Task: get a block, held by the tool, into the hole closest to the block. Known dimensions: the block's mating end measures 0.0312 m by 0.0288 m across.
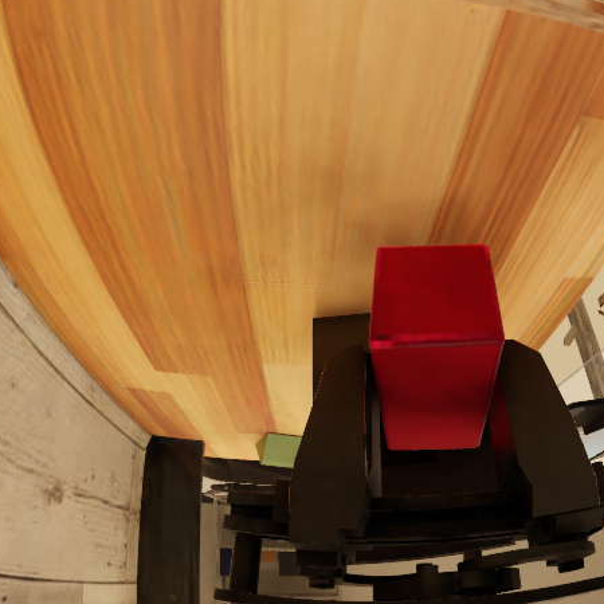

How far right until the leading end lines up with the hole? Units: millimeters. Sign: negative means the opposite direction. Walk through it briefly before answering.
Leading end at (432, 408), hole at (389, 421)
Gap along the axis ≈ 5.1 mm
Pushed straight in, it lands at (432, 413)
Its miss has a component of 43.3 px right
Scale that way ≈ 2.94 px/mm
Offset = 43.3 / 2.94 = 14.7 mm
Final answer: -14.7
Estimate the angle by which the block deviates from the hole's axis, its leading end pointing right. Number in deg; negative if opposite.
-1
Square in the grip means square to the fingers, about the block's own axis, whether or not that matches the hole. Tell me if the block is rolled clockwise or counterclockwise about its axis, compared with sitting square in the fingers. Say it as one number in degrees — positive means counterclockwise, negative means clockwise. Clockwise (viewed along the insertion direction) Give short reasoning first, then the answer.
Across its leading end, its midline runs from (388, 409) to (475, 407)
Square in the fingers, that would run from (388, 410) to (475, 405)
So it's rolled about 2° clockwise
Final answer: -2
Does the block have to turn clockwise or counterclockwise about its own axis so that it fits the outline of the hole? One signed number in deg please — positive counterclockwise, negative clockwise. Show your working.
Across its leading end, its midline runs from (388, 409) to (475, 407)
Matched to the hole, that would run from (388, 413) to (475, 403)
So it's rolled about 6° clockwise
Final answer: 6
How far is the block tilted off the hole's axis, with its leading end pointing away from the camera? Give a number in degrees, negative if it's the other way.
-8
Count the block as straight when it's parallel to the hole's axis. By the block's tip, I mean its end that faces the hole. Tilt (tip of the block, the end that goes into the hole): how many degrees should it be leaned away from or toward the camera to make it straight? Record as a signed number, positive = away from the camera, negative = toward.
8°
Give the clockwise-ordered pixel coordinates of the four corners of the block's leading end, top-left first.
(390, 370), (472, 368), (479, 449), (387, 451)
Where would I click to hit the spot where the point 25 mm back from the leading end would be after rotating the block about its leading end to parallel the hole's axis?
(433, 380)
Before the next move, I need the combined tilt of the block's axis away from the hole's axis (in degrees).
8°
